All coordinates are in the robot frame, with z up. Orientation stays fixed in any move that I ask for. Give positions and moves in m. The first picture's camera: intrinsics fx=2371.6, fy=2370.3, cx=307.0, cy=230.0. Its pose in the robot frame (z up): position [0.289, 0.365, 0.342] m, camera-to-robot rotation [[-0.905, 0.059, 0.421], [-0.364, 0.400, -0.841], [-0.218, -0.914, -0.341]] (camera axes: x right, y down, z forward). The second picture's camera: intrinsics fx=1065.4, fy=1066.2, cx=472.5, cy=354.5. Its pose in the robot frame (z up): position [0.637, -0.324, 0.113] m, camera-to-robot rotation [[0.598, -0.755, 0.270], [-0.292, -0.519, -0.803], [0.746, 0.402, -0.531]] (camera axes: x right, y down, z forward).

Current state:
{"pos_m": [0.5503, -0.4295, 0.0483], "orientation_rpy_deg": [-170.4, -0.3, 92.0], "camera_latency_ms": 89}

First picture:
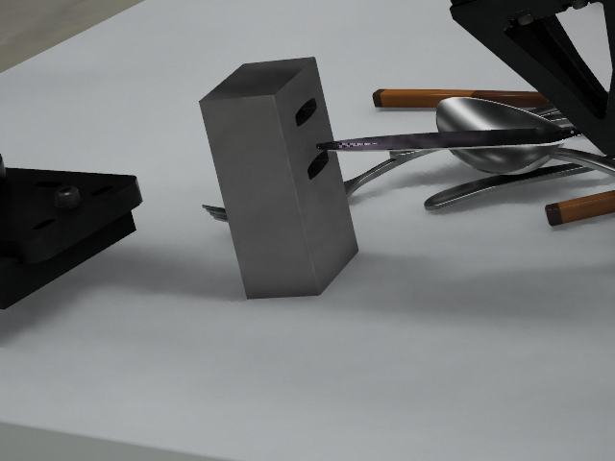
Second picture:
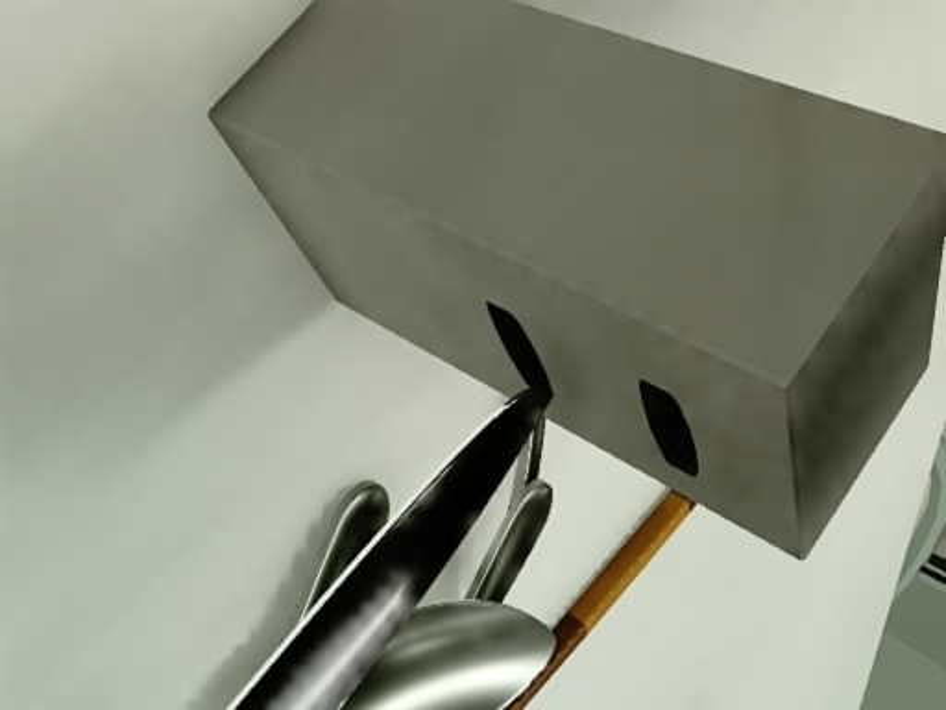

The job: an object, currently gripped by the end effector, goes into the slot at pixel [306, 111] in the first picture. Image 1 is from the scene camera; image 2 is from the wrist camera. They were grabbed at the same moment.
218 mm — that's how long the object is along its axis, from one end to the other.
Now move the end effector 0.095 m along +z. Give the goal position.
[0.5503, -0.4295, 0.1433]
